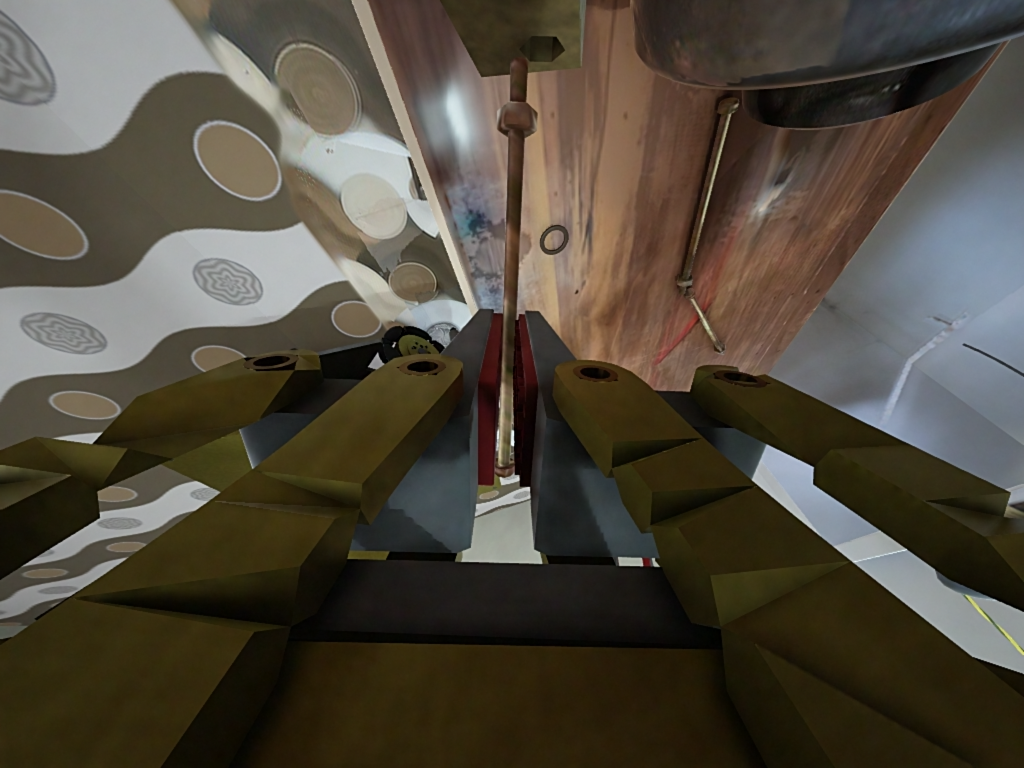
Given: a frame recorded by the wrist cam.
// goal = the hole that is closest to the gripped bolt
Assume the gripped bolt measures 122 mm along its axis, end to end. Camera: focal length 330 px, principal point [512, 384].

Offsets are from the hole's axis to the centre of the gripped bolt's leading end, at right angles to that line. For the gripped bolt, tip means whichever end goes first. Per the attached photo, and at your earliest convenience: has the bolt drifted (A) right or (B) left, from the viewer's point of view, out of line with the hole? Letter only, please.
B
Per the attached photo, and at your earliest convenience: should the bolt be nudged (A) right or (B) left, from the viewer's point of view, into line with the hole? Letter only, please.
A
